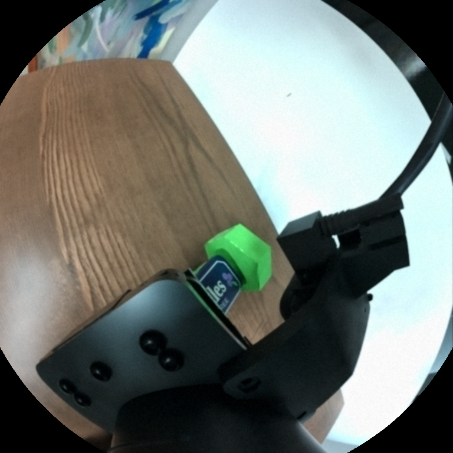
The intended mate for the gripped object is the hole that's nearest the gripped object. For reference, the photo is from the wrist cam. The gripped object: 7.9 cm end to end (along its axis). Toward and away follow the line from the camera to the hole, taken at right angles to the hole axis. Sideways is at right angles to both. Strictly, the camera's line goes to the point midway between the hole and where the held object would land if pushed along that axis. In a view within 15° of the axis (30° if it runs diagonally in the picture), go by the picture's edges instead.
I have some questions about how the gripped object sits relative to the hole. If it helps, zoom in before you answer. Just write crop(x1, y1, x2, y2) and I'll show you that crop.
crop(180, 210, 280, 310)
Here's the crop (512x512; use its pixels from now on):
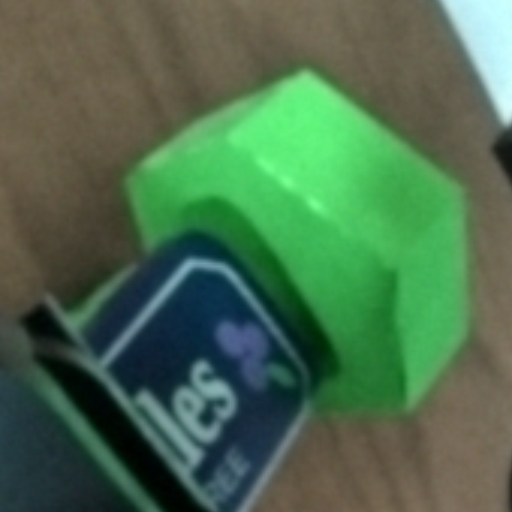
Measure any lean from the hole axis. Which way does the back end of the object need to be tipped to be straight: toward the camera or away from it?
The back end needs to be tipped away from the camera.
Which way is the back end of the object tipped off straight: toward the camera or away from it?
The back end is tipped toward the camera.
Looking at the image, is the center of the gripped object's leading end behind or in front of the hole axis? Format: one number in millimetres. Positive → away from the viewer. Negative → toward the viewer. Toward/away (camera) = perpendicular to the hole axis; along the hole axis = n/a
5
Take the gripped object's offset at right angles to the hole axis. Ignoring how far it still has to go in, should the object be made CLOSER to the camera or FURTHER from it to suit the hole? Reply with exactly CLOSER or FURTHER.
CLOSER
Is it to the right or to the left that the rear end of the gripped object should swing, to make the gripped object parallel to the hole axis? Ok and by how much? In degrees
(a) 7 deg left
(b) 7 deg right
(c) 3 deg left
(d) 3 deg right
a
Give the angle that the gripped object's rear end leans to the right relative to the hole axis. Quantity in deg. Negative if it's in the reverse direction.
7
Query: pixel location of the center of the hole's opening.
[259, 294]
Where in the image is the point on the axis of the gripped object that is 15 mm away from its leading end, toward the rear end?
[199, 371]
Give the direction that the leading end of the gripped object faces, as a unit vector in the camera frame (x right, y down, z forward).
[0.47, -0.46, 0.75]
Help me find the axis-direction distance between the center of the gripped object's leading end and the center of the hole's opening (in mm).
3
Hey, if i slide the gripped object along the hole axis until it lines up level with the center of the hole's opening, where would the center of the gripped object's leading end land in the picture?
[251, 306]
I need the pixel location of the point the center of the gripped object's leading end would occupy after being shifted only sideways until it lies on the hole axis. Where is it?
[247, 305]
